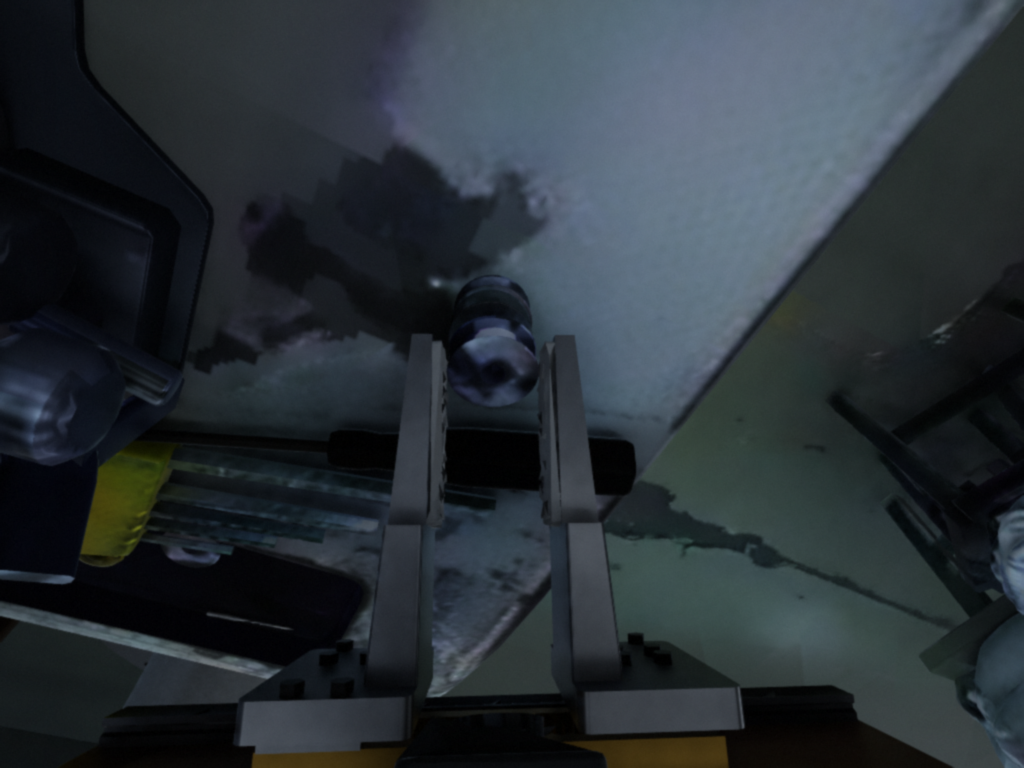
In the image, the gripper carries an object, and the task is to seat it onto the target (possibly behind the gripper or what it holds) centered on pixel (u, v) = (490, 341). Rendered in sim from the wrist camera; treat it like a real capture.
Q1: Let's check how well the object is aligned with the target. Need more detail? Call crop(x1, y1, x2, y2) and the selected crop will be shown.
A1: crop(390, 280, 550, 440)
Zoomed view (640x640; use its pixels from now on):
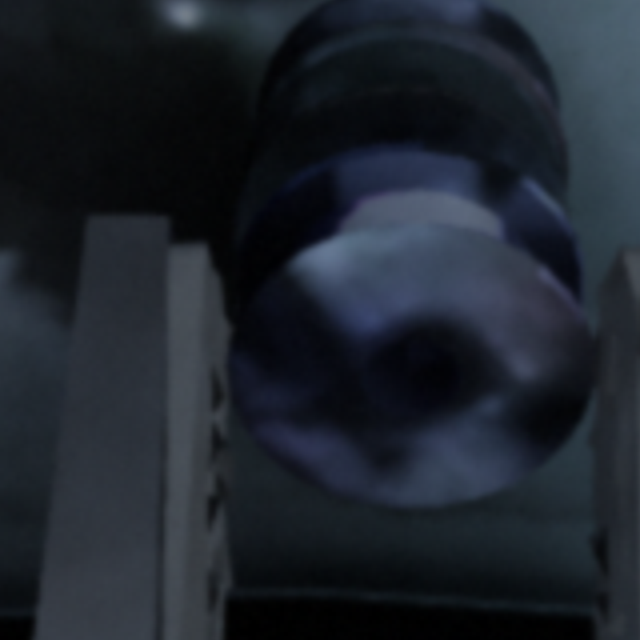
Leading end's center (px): x=410, y=285
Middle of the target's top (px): x=403, y=245
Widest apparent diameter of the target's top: 338 px
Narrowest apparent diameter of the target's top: 307 px
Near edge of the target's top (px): x=403, y=83
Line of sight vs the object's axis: 38 deg
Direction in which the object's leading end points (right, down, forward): [-0.04, -0.66, 0.75]
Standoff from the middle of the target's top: 5 mm
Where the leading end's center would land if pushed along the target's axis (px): x=410, y=248
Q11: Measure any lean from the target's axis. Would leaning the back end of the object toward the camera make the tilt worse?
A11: No
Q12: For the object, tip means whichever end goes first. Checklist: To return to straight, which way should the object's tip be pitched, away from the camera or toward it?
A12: The tip should be pitched 11° away from the camera.
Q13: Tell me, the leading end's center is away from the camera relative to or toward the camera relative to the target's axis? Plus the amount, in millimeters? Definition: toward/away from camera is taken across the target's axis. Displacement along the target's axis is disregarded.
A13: 0 mm
